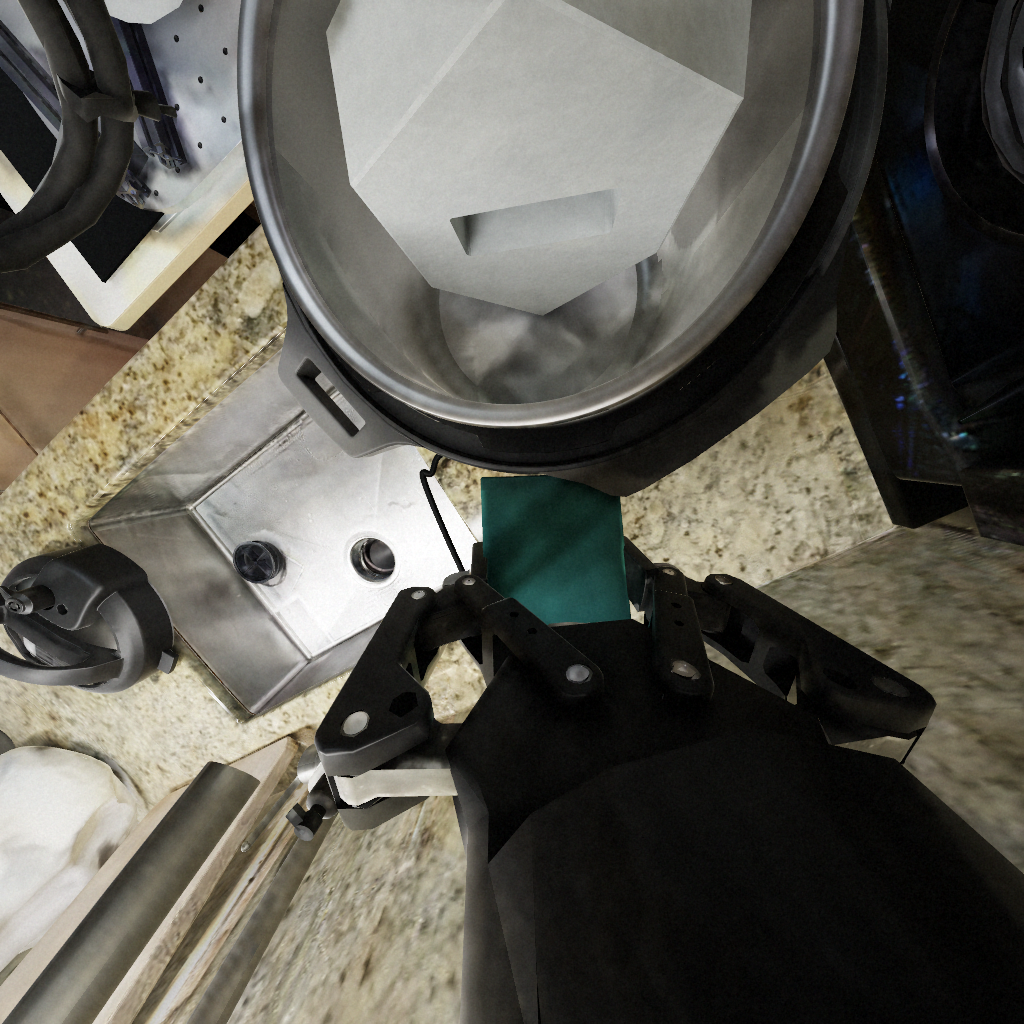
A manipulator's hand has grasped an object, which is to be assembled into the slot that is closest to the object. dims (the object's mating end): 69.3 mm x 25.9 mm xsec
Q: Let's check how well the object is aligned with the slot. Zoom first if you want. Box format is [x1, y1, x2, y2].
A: [70, 90, 670, 690]
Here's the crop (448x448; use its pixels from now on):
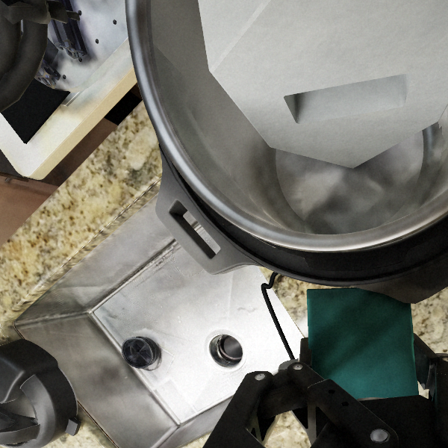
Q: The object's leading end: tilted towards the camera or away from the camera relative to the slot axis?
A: away
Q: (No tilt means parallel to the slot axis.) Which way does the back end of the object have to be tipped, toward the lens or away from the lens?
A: Away from the lens
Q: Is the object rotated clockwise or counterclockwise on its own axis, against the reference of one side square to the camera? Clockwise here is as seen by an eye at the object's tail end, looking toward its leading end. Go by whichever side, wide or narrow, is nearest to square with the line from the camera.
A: clockwise
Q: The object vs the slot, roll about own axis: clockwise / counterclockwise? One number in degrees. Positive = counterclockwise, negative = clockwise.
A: -10.8
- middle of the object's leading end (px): [355, 290]
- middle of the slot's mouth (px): [347, 101]
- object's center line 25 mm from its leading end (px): [357, 325]
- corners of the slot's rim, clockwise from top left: [282, 96], [413, 71], [403, 106], [296, 124]
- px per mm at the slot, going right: 1.7
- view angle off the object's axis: 79.1°
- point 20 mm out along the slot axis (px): [348, 140]
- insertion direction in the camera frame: [-0.07, -0.97, -0.22]
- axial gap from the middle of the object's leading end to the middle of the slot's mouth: 113 mm
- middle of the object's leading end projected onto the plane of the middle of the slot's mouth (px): [347, 102]
